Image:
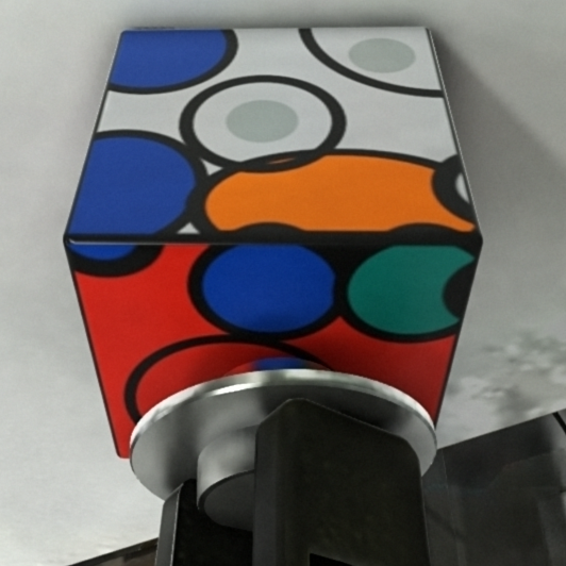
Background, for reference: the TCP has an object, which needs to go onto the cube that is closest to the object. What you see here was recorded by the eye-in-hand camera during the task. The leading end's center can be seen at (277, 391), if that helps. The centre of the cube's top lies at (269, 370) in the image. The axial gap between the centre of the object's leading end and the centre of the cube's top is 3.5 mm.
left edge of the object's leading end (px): (213, 394)
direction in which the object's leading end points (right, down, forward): [-0.01, -0.76, 0.65]
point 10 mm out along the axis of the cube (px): (268, 424)
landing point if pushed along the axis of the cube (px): (277, 373)
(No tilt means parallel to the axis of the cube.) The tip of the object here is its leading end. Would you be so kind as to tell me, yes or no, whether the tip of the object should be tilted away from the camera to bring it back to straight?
Yes
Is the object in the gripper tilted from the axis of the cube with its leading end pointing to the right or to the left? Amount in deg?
left, 4°
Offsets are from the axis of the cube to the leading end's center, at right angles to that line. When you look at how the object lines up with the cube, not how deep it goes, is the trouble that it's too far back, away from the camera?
Yes
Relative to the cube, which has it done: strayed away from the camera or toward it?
away
